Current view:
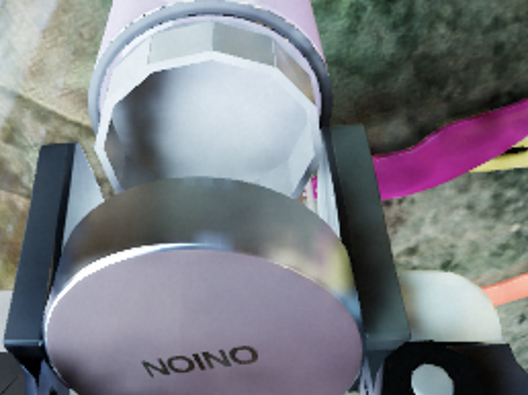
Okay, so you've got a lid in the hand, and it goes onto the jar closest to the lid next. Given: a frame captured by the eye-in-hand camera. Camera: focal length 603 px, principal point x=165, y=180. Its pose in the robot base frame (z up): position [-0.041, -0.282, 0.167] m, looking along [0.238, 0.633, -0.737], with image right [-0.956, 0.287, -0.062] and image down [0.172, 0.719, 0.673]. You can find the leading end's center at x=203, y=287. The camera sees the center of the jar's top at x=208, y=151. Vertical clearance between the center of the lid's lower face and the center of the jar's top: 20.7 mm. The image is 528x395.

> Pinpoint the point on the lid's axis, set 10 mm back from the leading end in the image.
x=200, y=343

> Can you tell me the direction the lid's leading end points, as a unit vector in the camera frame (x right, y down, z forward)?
[0.08, -0.64, 0.77]

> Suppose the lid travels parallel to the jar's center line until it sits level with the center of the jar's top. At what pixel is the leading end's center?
x=205, y=192

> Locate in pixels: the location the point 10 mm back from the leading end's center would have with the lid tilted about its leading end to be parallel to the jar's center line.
x=202, y=345

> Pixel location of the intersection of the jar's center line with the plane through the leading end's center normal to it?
x=206, y=246

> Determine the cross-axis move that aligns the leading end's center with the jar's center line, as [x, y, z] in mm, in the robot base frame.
[-2.7, -8.9, 0.0]

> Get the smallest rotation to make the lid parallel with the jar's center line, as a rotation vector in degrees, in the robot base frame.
[-3, 0, 0]

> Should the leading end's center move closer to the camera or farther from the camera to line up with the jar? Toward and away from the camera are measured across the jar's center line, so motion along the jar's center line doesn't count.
closer

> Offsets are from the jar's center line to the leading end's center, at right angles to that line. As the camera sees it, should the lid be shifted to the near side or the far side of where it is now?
the near side

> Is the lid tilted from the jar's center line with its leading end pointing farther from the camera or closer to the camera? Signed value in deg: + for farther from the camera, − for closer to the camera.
3

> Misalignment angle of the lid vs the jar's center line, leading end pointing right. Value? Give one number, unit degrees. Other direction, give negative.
1

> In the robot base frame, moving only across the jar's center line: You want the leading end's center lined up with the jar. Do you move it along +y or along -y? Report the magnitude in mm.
-y, 8.9 mm
